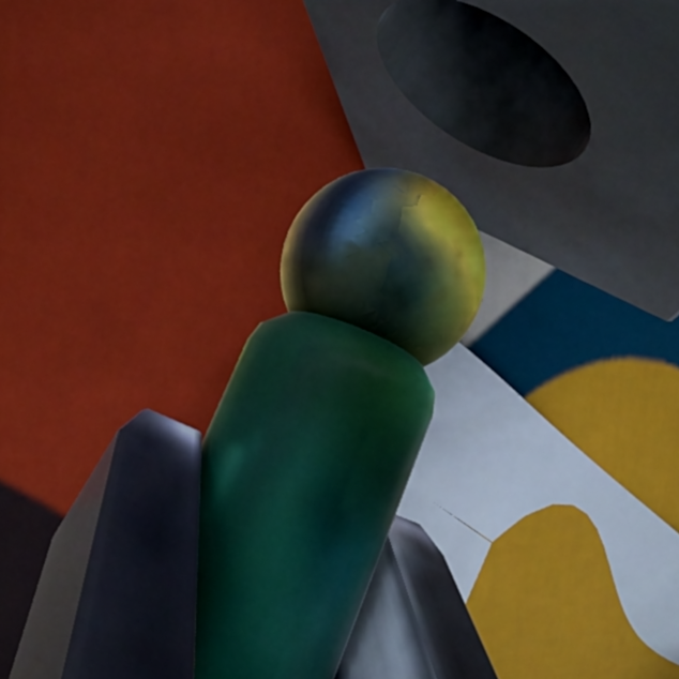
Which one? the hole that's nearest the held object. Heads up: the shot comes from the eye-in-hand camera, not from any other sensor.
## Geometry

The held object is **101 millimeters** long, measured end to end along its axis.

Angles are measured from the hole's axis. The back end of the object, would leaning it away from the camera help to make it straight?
Yes
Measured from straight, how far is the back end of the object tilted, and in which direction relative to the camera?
6°, toward the camera
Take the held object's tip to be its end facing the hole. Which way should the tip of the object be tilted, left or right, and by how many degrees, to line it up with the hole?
Right, 9 degrees
